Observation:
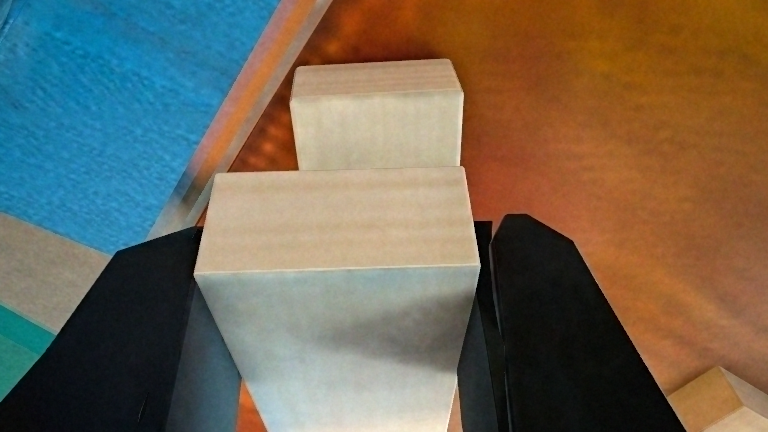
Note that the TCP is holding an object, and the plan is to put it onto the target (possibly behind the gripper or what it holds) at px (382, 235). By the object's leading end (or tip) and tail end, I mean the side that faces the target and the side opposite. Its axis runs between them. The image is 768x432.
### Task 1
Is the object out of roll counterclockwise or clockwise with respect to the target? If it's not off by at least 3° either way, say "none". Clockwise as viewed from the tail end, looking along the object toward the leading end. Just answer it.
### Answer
none
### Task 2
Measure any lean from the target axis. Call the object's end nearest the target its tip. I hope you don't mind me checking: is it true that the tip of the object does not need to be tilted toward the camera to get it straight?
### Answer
Yes
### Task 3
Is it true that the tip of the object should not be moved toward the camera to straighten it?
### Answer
Yes
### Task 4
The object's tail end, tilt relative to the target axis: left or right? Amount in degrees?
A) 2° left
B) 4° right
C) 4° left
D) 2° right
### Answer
A
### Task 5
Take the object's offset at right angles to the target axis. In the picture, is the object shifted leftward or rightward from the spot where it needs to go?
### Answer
It's shifted leftward.
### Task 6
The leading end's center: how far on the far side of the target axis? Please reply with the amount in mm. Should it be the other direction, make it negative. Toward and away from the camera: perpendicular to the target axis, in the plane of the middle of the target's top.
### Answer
-7.2
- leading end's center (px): (353, 303)
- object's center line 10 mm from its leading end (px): (353, 362)
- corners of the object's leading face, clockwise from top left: (214, 171), (464, 164), (435, 381), (287, 385)
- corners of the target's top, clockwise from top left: (286, 98), (466, 88), (452, 334), (322, 342)
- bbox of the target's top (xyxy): [286, 88, 466, 342]
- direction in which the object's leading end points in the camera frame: [-0.03, -0.77, 0.64]
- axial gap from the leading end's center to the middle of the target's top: 25.5 mm
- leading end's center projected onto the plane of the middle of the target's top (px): (351, 208)
